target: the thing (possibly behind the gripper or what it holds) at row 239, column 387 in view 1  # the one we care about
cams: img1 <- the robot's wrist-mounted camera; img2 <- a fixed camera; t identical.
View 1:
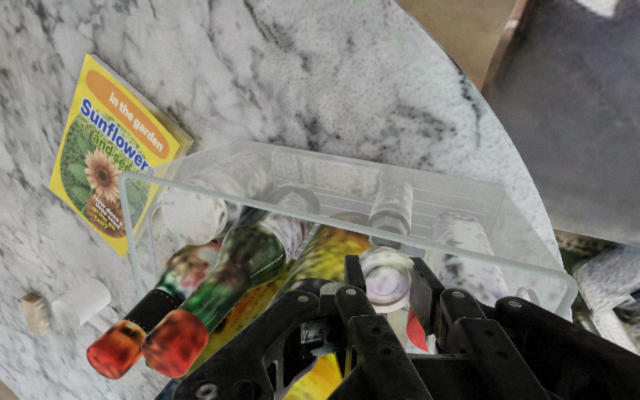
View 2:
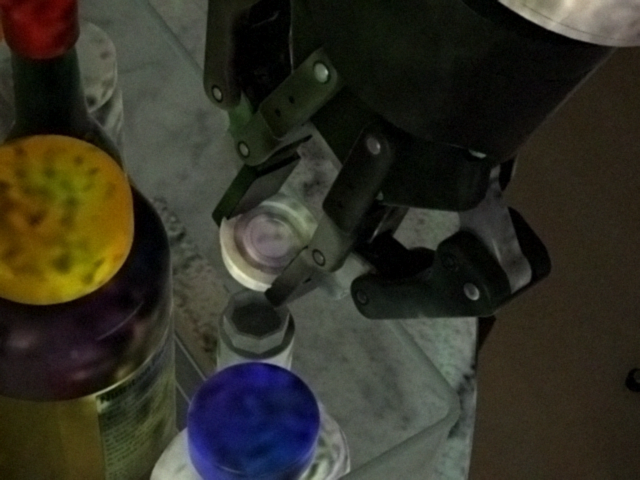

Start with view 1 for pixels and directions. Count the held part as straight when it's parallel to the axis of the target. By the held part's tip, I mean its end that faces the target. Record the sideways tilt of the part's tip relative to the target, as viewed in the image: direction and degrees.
Left, 15.8°
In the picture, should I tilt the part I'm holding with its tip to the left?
No
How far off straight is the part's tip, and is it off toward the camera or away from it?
5.7°, away from the camera
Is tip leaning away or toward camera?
away
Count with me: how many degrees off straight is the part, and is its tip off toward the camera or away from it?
5.7 degrees, away from the camera.
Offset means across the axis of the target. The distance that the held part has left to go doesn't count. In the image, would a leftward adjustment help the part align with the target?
No
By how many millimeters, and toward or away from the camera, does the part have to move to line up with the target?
0.8 mm away from the camera.
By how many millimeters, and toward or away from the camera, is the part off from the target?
0.8 mm toward the camera.
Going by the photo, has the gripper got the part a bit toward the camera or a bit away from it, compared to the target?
A bit toward the camera, 0.8 mm.
